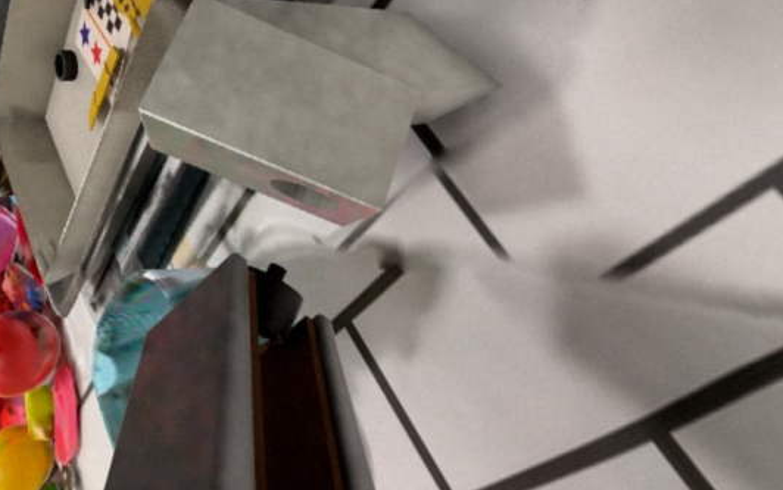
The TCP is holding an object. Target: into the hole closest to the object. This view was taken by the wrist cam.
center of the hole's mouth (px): [304, 195]
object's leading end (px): [278, 267]
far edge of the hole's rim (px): [302, 202]
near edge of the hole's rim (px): [307, 187]
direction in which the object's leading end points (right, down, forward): [0.43, -0.77, 0.47]
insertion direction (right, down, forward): [0.34, -0.89, 0.31]
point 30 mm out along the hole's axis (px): [257, 320]
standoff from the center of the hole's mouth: 18.5 mm
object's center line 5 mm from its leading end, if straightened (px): [269, 290]
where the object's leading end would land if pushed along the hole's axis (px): [308, 188]
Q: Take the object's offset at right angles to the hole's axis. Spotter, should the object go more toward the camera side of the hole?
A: No
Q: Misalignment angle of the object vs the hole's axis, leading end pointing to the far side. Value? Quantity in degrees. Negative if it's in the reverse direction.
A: 10
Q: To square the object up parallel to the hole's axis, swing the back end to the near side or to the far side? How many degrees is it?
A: far side, 10 deg
